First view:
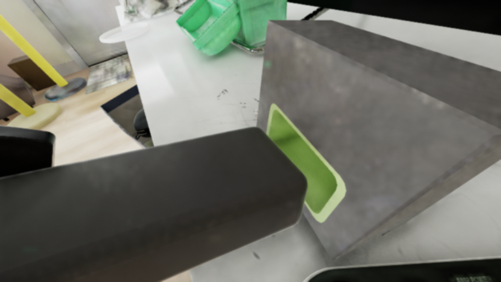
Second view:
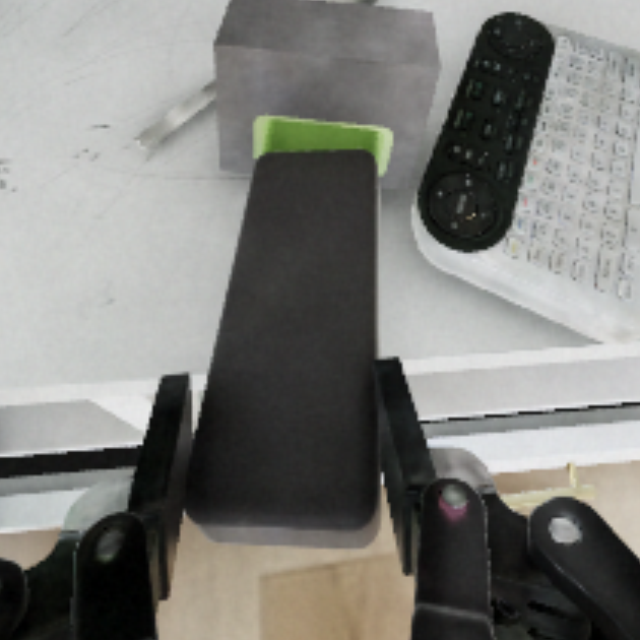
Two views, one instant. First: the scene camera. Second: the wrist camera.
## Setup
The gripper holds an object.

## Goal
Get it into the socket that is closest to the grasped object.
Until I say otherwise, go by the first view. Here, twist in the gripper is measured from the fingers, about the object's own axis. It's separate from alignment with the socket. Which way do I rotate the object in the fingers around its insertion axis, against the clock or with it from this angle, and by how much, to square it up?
With the clock, 9°
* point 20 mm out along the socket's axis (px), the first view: (251, 168)
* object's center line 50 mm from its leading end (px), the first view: (160, 201)
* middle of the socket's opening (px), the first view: (293, 157)
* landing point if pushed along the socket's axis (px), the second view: (320, 155)
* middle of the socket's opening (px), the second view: (322, 147)
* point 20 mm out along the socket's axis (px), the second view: (317, 189)
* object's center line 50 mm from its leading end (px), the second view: (306, 291)
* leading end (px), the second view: (319, 166)
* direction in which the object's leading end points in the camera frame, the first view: [0.93, -0.21, 0.30]
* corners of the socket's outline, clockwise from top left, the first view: (273, 106), (341, 182), (316, 217), (267, 143)
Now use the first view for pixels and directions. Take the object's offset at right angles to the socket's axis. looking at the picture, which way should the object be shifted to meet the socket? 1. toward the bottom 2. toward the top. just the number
2
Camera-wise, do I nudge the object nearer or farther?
nearer
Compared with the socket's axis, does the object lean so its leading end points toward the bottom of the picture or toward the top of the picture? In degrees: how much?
0°
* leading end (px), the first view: (279, 166)
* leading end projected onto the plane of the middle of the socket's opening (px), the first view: (290, 163)
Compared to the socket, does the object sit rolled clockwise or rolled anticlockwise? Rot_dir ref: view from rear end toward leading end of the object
anticlockwise
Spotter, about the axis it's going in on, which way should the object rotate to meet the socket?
Clockwise
